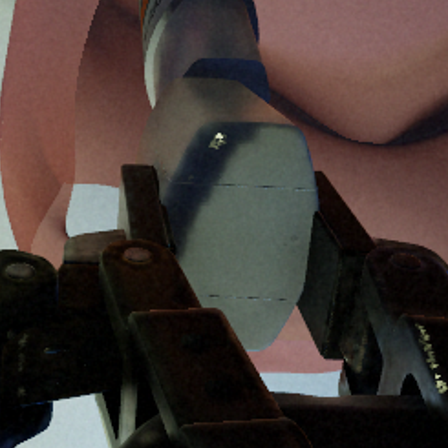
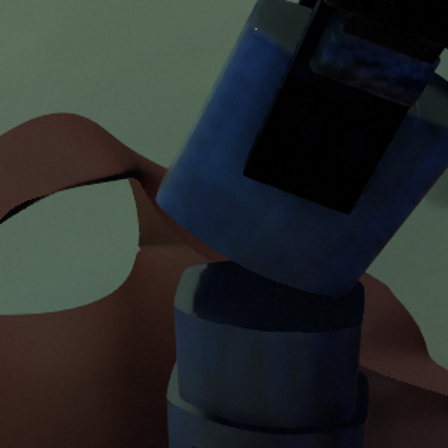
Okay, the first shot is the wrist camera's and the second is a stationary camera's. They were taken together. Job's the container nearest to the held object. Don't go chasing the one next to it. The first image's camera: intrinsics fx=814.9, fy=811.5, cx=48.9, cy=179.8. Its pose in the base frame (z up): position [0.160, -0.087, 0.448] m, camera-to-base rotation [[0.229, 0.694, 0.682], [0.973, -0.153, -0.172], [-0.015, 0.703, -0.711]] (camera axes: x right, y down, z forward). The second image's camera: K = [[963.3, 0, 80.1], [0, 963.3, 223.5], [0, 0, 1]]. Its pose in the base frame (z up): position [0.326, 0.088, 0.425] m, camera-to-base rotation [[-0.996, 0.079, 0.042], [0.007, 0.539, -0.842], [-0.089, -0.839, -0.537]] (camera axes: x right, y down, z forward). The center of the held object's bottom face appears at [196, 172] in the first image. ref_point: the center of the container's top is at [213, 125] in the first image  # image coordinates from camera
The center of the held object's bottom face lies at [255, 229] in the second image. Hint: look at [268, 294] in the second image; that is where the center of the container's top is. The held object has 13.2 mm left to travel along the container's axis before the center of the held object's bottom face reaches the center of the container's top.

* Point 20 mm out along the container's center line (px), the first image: [224, 182]
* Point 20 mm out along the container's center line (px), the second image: [270, 216]
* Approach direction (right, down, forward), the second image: [0.09, 0.84, 0.54]
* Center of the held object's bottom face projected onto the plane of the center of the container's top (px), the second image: [254, 279]
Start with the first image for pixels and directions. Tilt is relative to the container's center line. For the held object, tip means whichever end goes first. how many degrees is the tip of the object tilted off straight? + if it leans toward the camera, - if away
-26.0°
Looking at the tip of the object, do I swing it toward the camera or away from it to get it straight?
Toward
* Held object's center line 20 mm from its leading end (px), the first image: [212, 200]
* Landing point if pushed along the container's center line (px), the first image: [190, 135]
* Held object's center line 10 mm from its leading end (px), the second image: [277, 195]
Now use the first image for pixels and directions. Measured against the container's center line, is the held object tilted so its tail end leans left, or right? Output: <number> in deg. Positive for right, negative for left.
7.3
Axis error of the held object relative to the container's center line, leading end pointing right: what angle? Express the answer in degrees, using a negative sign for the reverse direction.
-7.3
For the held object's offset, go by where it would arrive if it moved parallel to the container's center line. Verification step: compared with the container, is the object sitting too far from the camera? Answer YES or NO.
YES
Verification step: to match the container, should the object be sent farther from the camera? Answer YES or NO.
NO
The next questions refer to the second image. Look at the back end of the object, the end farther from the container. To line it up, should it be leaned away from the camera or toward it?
Away
